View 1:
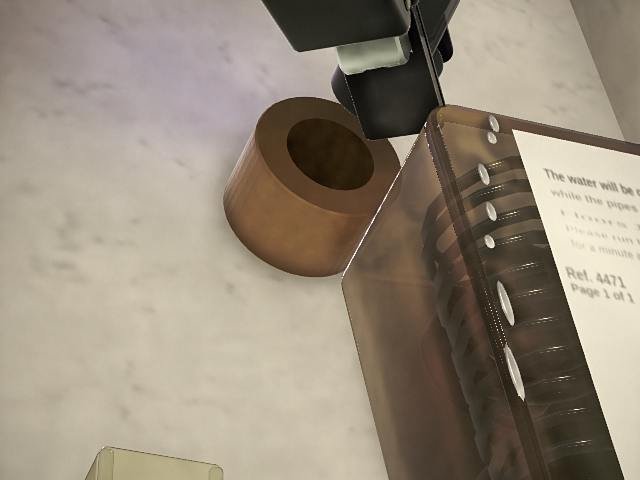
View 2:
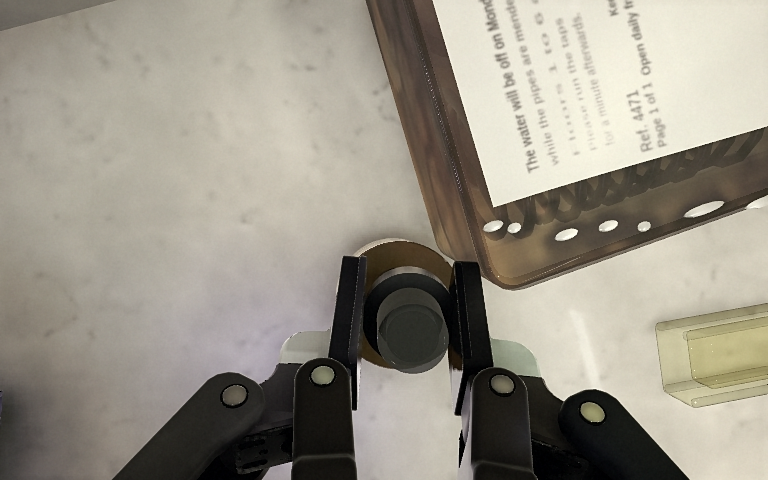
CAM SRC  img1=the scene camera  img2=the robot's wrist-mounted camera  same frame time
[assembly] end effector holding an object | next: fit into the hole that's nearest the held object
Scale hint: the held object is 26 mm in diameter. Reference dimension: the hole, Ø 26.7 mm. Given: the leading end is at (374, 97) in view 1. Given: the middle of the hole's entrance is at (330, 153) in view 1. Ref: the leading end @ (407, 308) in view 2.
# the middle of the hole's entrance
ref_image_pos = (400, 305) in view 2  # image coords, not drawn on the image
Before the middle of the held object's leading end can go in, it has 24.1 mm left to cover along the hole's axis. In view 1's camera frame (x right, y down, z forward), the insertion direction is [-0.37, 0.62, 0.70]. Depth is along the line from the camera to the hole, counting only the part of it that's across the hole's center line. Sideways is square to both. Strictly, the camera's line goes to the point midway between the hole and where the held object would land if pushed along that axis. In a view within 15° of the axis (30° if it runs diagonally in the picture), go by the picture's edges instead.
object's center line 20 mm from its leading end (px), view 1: (403, 39)
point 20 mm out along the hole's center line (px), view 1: (358, 104)
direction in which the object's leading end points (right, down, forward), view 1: [-0.35, 0.69, 0.63]
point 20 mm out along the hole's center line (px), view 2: (407, 315)
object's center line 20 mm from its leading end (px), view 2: (410, 322)
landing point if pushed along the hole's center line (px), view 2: (399, 297)
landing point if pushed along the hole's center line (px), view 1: (340, 156)

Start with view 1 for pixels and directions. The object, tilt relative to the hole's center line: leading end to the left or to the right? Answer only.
right

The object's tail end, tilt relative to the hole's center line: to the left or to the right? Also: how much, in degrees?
3 degrees left

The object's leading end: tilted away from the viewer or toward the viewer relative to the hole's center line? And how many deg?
5 degrees toward

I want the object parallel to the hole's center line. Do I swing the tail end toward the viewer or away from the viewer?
toward
